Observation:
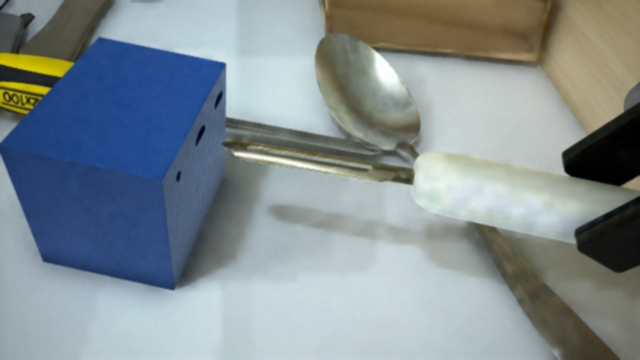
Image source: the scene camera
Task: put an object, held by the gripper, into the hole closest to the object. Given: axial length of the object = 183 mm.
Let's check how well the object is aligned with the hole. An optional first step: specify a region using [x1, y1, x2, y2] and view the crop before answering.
[150, 50, 290, 190]
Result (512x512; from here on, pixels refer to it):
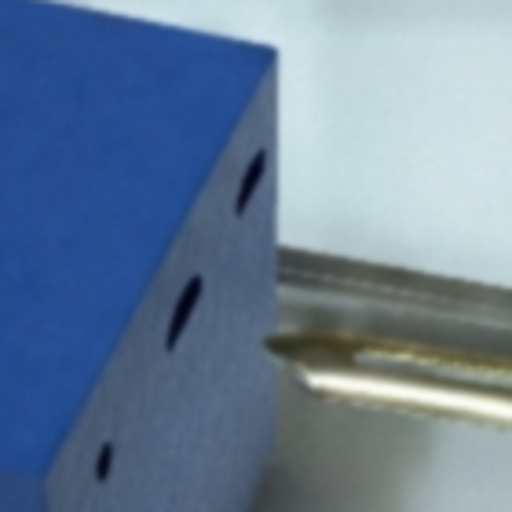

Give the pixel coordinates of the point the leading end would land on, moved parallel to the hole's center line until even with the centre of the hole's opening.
[186, 326]

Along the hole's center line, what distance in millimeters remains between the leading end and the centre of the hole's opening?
8 mm

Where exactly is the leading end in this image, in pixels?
[262, 341]

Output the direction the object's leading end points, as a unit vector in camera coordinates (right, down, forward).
[-0.98, -0.20, 0.03]

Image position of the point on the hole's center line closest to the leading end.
[260, 324]

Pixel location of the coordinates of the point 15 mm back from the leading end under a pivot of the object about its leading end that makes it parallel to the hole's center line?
[409, 372]

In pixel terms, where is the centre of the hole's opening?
[183, 308]

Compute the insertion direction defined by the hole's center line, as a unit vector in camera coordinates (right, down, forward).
[-0.98, -0.20, 0.02]

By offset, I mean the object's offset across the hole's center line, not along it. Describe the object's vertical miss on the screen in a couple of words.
Too far down

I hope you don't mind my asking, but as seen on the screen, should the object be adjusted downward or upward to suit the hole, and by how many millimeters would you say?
Upward, 2 mm

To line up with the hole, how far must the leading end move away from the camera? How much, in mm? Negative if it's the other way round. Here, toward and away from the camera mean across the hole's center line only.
-2

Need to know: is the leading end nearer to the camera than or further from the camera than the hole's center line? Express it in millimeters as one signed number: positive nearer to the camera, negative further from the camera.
-2

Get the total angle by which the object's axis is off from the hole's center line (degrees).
0.5
